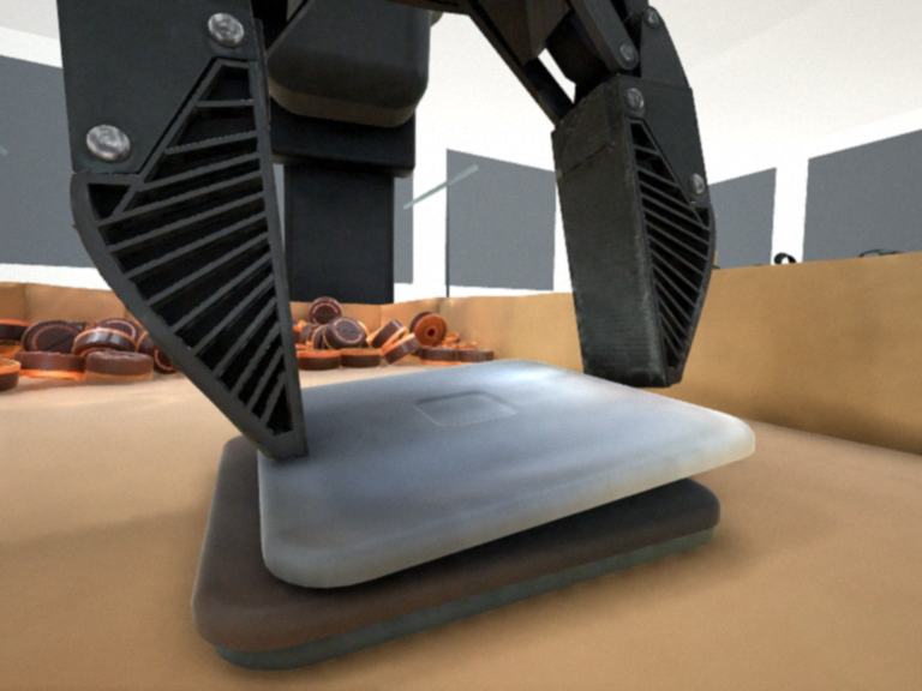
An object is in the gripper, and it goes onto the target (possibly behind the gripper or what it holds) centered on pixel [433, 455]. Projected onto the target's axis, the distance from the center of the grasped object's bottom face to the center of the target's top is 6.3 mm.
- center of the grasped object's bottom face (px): (465, 421)
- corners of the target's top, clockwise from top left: (227, 428), (504, 406), (750, 498), (177, 634)
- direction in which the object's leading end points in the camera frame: [0.05, 0.99, 0.16]
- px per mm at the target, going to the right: 5.2
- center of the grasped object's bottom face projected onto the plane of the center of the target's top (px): (464, 452)
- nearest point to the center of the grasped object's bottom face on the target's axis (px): (433, 423)
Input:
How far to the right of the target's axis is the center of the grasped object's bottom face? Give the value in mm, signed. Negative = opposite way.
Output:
6.1
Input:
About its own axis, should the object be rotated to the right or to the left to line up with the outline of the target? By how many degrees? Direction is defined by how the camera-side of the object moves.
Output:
0°
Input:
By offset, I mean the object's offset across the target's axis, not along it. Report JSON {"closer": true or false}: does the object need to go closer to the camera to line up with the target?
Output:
{"closer": true}
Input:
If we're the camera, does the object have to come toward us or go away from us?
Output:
toward us
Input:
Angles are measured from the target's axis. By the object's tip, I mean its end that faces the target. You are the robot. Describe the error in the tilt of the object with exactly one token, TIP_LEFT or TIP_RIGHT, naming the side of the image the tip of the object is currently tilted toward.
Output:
TIP_RIGHT
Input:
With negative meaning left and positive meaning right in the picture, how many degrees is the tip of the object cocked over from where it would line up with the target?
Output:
4°
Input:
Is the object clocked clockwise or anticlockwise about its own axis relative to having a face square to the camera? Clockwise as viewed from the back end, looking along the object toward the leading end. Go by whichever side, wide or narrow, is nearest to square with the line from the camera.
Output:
anticlockwise
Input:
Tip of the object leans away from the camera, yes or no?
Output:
Yes
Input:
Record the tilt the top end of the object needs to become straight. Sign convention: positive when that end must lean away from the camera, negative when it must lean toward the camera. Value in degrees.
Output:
6°
